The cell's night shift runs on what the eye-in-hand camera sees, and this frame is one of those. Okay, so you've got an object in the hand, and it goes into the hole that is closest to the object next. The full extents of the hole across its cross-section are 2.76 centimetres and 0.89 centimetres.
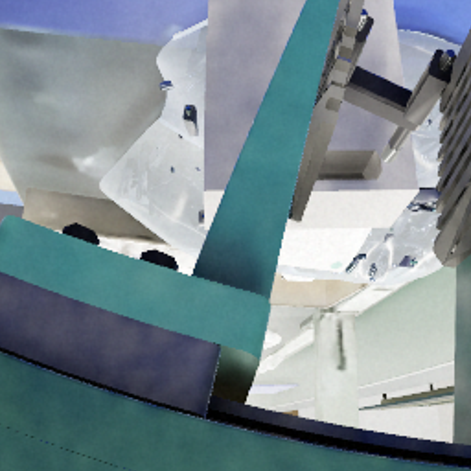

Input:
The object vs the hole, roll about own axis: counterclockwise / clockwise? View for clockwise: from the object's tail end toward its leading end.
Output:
clockwise
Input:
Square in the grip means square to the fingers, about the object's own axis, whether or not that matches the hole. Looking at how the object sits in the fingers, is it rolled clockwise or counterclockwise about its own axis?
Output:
clockwise
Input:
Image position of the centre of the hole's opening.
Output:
(333, 164)
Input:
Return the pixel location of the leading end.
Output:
(353, 143)
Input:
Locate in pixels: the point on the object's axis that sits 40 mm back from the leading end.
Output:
(394, 58)
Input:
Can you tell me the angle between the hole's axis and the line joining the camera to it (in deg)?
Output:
25°
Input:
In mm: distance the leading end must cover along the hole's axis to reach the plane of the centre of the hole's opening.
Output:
16.4 mm
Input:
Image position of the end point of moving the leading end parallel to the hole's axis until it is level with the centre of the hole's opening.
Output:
(341, 167)
